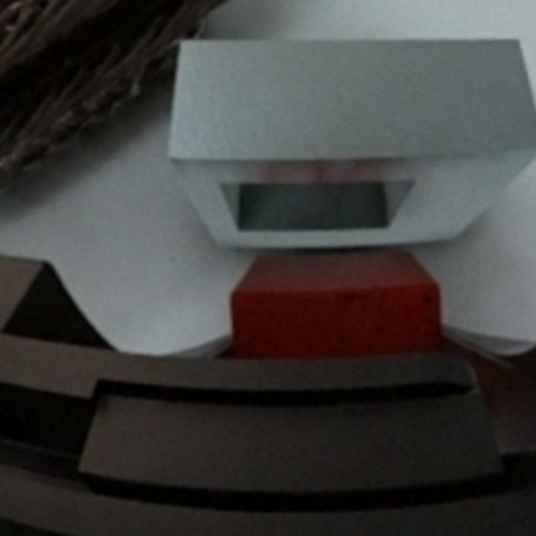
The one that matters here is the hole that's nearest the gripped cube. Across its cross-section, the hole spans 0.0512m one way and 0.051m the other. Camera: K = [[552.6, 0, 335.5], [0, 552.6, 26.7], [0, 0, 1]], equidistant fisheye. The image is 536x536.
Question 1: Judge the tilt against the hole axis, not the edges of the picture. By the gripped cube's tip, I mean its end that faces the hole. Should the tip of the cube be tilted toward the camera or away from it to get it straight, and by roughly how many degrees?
Away from the camera, 22°
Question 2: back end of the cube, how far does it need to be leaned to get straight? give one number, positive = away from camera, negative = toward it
-22°
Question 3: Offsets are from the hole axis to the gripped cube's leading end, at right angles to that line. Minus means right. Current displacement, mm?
-4 mm
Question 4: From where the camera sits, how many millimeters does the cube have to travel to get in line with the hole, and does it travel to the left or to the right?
4 mm, to the left
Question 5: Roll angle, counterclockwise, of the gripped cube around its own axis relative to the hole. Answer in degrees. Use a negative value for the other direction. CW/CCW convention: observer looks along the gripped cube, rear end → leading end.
+4
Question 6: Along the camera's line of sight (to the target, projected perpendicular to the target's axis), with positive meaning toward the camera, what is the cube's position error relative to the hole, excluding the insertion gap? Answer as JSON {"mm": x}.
{"mm": 5}
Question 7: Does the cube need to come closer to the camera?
No.
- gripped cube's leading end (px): (333, 269)
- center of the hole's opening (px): (315, 210)
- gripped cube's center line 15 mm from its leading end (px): (336, 320)
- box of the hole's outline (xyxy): [218, 179, 417, 231]
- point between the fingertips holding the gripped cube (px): (332, 338)
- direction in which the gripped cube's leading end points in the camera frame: [-0.04, -0.97, 0.23]
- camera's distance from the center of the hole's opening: 16.6 cm
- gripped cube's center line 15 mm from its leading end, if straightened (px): (336, 322)
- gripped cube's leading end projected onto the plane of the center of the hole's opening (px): (330, 204)
